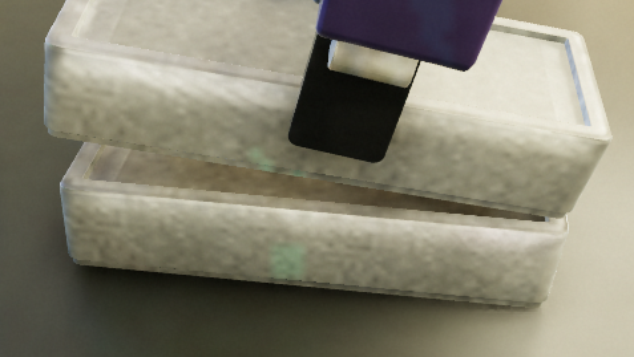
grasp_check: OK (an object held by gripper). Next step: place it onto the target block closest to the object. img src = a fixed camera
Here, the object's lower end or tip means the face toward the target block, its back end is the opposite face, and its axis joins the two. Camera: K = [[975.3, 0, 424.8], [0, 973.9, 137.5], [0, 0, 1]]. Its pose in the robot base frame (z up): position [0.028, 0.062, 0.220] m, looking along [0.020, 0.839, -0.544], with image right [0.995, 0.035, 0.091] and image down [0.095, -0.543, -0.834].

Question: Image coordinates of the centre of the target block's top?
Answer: (326, 155)

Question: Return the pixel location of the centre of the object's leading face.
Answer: (322, 125)

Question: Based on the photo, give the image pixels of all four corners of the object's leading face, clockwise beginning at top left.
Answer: (96, 34), (543, 112), (565, 222), (46, 141)

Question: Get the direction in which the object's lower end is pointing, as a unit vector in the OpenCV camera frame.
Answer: [-0.22, 0.78, 0.59]

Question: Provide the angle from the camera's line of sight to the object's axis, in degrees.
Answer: 53 deg

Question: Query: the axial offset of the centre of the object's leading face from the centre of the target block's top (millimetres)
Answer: 11.2 mm

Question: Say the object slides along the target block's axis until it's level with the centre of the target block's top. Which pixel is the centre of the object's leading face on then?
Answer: (321, 161)

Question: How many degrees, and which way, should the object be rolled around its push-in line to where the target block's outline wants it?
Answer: 4° clockwise.

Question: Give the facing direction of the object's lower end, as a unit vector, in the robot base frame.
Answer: [-0.13, 0.06, -0.99]

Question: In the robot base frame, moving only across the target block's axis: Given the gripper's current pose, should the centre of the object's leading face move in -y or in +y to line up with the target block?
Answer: +y

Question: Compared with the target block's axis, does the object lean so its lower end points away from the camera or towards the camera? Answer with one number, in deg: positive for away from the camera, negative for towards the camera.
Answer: 4

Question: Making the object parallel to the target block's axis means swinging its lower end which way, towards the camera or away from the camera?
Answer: towards

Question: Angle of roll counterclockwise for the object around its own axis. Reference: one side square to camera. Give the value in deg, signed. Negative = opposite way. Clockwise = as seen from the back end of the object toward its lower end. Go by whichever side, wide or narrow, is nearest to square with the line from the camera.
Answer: 3

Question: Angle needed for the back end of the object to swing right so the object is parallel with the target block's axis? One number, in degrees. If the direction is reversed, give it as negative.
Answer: -7

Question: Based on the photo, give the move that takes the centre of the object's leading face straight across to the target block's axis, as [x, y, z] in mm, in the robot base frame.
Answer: [0.9, 2.7, 0.0]

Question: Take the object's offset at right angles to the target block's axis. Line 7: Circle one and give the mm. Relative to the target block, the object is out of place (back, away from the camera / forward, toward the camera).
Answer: Forward, toward the camera, 2.6 mm

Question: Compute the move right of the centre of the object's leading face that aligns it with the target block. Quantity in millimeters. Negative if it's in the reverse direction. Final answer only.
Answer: 1.2

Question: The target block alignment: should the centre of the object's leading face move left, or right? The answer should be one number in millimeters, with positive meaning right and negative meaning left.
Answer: 1.2
